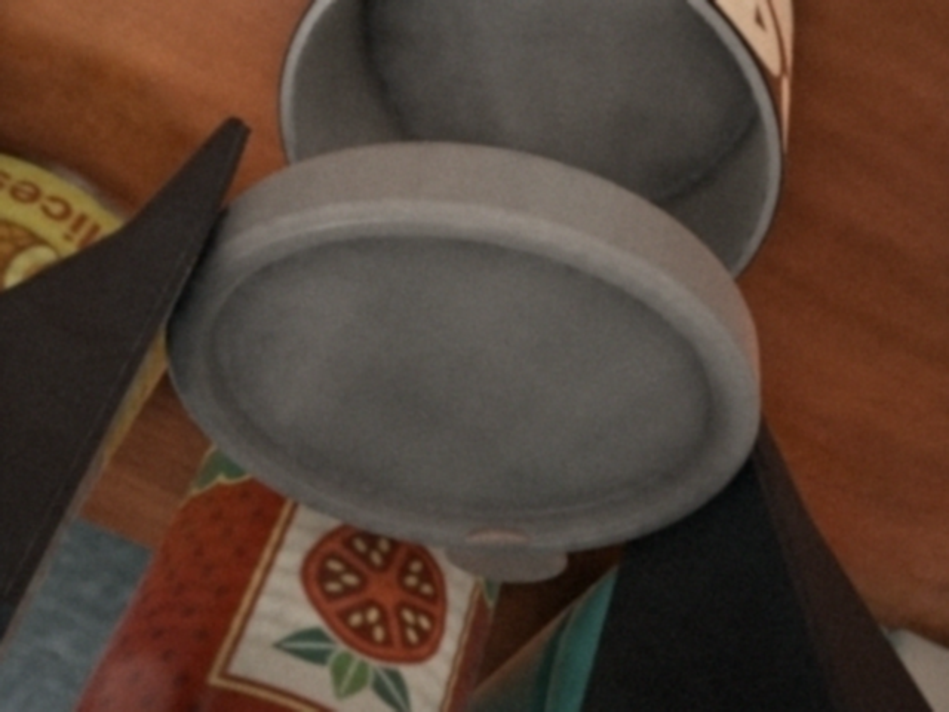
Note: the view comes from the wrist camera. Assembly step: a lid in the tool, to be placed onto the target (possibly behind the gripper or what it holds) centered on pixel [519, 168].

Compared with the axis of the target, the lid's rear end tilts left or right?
Right

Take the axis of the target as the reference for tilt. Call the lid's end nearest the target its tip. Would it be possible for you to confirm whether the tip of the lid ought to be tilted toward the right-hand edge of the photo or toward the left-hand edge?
It ought to be tilted toward the right-hand edge.

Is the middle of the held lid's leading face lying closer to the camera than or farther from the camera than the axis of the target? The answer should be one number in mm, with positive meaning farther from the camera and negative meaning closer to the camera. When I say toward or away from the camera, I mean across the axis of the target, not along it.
12.3

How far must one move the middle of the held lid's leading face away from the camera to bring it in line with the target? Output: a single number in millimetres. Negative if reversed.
-12.3

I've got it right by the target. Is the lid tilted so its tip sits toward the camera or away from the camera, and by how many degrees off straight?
Tip toward the camera, 6°

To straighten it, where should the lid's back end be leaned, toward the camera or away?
It should be leaned toward the camera.
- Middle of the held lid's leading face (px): [466, 353]
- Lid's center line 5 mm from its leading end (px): [460, 387]
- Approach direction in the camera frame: [0.23, -0.70, 0.68]
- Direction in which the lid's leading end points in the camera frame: [0.13, -0.79, 0.59]
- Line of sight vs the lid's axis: 54°
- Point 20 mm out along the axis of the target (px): [482, 273]
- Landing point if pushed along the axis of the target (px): [503, 243]
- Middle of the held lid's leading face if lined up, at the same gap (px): [481, 278]
